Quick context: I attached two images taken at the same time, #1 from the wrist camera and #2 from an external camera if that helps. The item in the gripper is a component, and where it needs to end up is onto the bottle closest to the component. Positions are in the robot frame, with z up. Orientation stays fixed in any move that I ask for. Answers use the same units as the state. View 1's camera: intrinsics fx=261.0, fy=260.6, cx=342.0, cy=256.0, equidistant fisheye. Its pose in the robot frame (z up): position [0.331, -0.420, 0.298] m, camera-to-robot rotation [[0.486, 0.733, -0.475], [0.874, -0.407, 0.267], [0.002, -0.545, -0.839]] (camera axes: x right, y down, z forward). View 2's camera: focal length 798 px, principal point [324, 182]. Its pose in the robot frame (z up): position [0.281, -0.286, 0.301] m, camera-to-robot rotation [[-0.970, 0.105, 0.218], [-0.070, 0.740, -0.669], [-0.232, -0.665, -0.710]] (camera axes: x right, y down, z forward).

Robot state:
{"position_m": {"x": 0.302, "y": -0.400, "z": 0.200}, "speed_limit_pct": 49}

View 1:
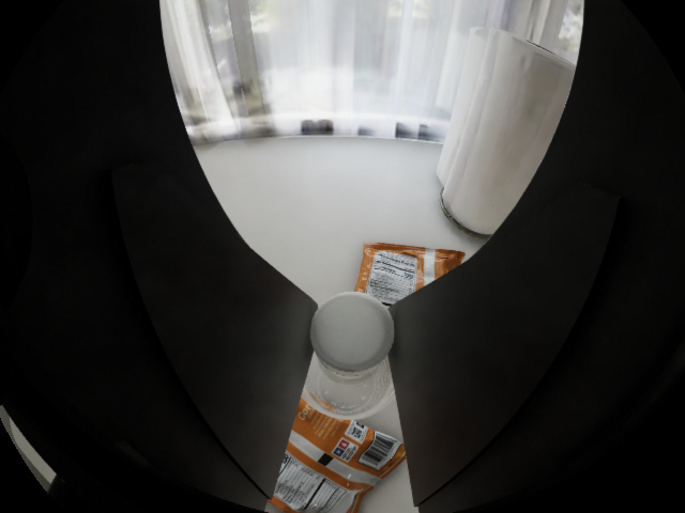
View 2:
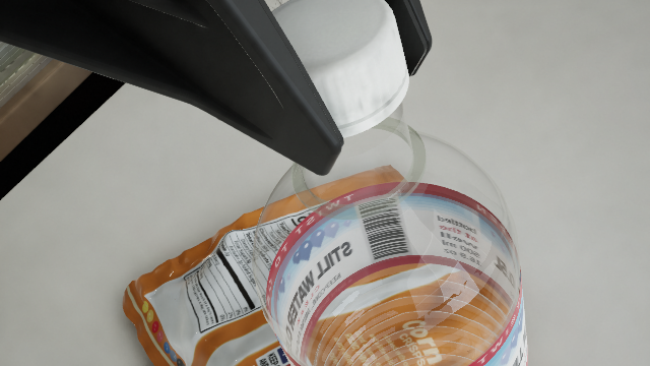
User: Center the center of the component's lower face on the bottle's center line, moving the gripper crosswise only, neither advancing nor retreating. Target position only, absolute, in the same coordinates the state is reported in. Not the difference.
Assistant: {"x": 0.302, "y": -0.400, "z": 0.200}
